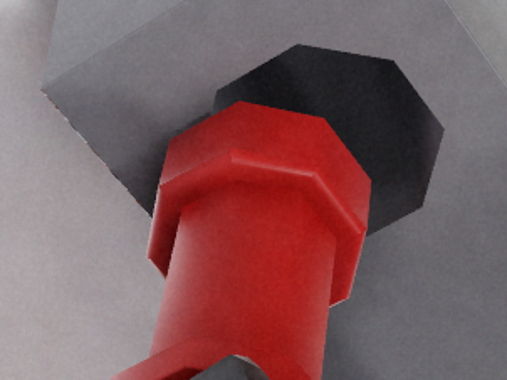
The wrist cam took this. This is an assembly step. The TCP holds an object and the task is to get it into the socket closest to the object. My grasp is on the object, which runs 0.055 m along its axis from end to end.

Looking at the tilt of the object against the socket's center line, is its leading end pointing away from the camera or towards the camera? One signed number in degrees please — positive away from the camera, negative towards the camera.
1
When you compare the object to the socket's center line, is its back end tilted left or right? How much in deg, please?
left, 5°
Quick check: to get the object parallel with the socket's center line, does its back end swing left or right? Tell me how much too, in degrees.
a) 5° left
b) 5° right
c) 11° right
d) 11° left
b
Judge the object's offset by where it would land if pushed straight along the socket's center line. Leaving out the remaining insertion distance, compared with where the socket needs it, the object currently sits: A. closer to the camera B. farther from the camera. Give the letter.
B
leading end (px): (264, 188)
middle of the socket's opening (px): (321, 149)
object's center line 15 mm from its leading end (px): (248, 281)
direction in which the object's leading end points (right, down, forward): [0.11, -0.55, 0.83]
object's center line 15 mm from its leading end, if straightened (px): (262, 284)
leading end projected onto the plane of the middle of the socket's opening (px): (264, 180)
